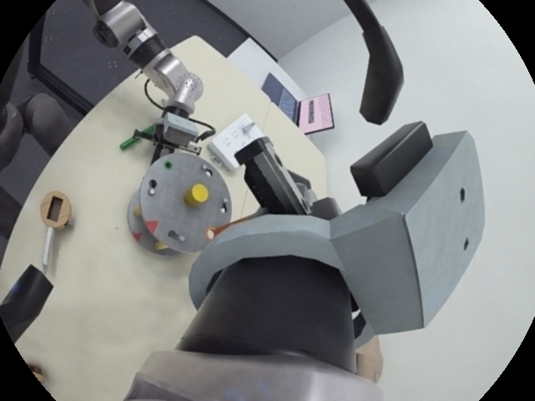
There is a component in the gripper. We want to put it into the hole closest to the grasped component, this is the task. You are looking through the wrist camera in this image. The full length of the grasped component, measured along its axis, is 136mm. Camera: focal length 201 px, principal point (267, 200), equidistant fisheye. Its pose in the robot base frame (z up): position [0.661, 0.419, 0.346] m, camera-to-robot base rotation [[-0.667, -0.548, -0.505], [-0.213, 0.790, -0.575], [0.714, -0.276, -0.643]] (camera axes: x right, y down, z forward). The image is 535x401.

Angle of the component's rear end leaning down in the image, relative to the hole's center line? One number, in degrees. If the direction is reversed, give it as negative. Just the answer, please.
-1
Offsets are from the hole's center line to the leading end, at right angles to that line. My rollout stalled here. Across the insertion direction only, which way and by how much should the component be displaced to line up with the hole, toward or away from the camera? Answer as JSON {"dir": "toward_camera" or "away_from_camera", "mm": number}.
{"dir": "away_from_camera", "mm": 4.4}
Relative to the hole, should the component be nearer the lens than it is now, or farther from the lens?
Farther
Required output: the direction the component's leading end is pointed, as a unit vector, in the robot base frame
[-0.01, 0.02, -1.00]
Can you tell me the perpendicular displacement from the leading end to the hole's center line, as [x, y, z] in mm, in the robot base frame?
[-2.9, -3.3, 0.0]
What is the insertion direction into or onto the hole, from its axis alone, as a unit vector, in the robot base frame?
[0.00, 0.00, -1.00]
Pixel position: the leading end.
(217, 232)
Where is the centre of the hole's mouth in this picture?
(211, 234)
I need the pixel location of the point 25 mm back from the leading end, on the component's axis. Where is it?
(228, 228)
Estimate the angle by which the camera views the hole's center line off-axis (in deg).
32°
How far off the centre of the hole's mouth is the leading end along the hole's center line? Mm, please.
Unclear from this far: probably 7 to 35 mm. A closer look would help.
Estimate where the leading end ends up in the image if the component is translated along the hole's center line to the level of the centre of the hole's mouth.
(209, 235)
